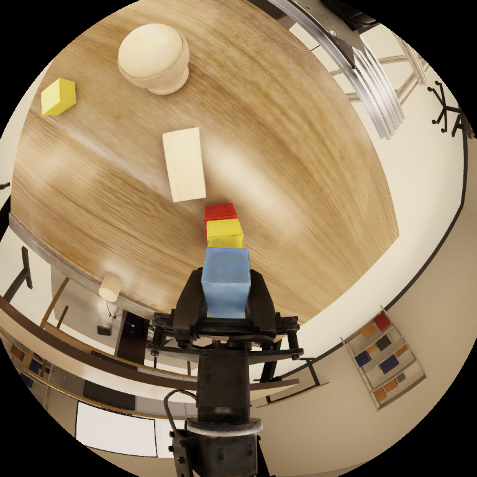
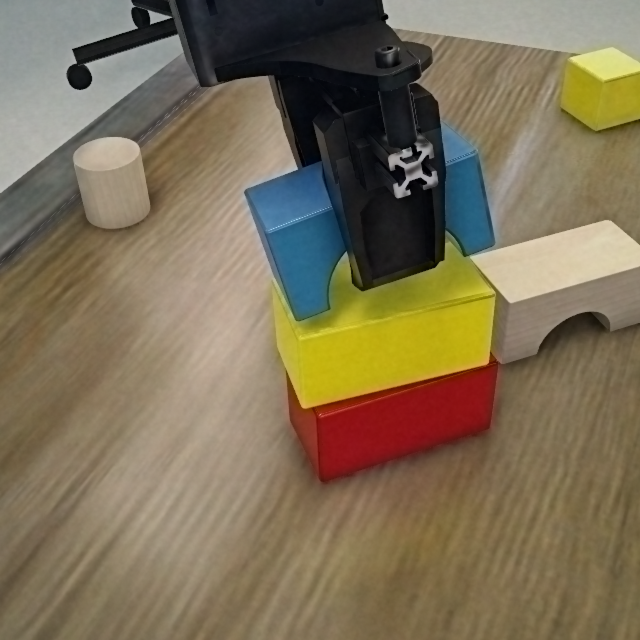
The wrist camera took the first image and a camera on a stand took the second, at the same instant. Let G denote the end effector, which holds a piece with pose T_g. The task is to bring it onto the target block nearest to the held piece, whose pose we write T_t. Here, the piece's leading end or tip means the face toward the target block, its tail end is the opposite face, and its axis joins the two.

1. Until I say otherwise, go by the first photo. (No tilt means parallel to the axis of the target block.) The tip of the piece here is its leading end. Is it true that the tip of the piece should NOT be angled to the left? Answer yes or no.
no
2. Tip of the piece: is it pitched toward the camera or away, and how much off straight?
Toward, 10°
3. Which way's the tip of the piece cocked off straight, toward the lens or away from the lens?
Toward
